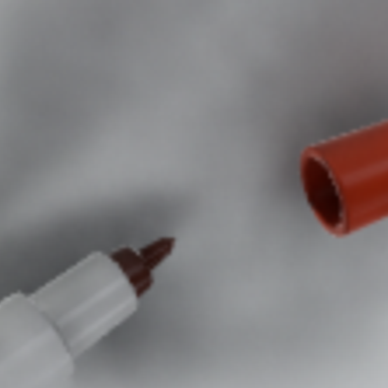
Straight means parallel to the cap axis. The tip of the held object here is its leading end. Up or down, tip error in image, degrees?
Up 14°
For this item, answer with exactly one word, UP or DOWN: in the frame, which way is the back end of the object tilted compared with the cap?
DOWN
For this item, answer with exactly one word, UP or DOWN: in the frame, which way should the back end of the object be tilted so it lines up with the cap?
UP
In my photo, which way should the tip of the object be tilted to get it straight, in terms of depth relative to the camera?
Toward the camera
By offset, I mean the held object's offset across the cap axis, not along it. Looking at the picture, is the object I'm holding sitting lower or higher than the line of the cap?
higher
